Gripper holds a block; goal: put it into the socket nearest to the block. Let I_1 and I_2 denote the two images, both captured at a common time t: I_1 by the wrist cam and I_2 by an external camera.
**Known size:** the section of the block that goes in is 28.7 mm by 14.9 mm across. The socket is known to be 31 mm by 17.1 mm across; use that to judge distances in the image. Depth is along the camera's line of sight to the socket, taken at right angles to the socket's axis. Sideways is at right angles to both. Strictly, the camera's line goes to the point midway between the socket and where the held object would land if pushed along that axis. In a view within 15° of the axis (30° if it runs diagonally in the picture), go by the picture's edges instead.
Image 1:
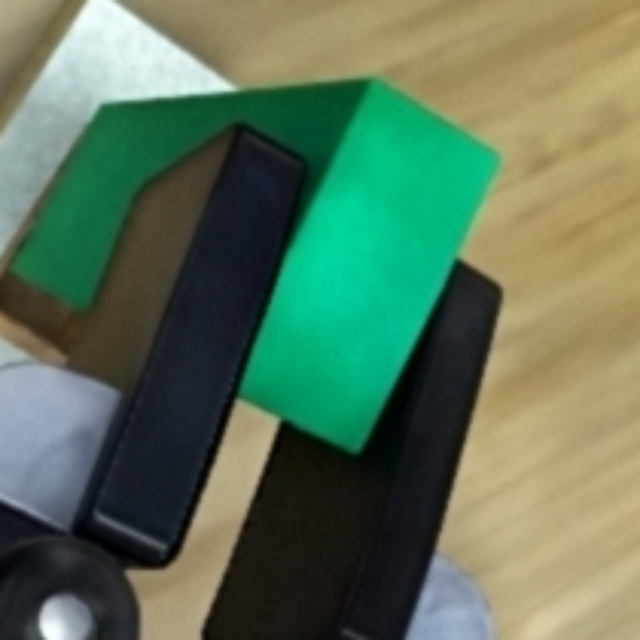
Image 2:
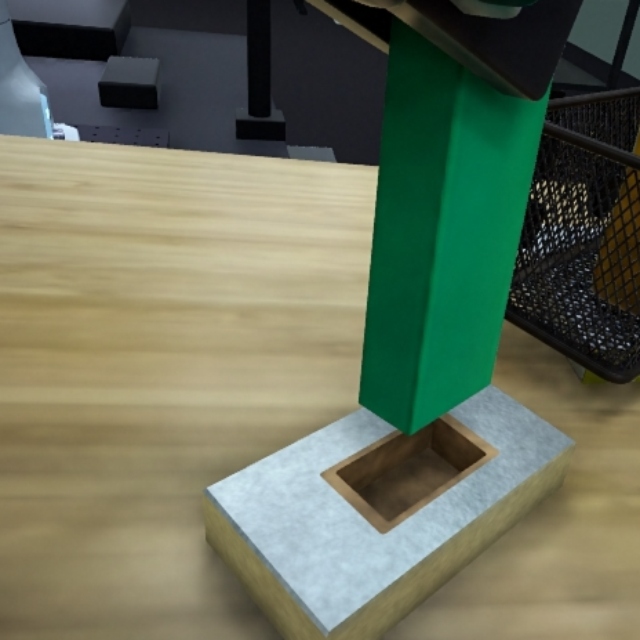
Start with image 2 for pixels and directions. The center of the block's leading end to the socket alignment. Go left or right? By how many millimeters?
Left, 0.3 mm

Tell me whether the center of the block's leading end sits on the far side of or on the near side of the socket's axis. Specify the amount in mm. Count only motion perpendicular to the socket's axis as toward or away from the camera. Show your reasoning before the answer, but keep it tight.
Image 2: leading end at (426, 394), socket at (413, 462)
Image 1: leading end at (97, 208), socket at (77, 250)
Let g be the gap along the axis, d the offset away from image 2's camera, and s the offset to the right in image 2
s ≈ 0.3 mm
In image 2 it looks 15.2 mm out along the axis: 0.71 g + 0.71 d = 15.2
In image 1 it looks -0.6 mm out along the axis: 0.3 g - 0.56 d + 0.77 s = -0.6
Solving: g = 13.0 mm, d = 8.4 mm
Answer: Far side, 8.4 mm

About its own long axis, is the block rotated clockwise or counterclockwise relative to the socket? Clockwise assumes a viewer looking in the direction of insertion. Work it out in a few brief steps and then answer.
Across its leading end, its midline runs from (402, 379) to (452, 409)
Matched to the socket, that would run from (404, 378) to (451, 410)
So it's rolled about 4° counterclockwise
Answer: Counterclockwise

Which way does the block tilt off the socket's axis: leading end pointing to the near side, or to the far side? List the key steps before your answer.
If it were straight, the block would be seen about 51° from end-on
It's seen about 55° from end-on
Its back end leans 55 - 51 = 4° to the far side, so its leading end points to the near side
Answer: Near side

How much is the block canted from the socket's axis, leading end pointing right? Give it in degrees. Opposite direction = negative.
1

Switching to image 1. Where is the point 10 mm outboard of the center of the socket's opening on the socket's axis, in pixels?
(94, 260)

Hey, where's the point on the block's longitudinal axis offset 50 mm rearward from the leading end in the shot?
(211, 232)

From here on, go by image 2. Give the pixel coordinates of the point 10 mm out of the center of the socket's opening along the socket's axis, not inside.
(419, 429)

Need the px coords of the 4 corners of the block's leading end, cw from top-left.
(357, 403), (442, 357), (491, 385), (408, 438)

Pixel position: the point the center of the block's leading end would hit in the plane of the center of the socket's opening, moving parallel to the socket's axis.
(419, 437)

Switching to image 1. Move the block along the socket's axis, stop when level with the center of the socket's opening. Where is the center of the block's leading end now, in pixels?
(75, 199)
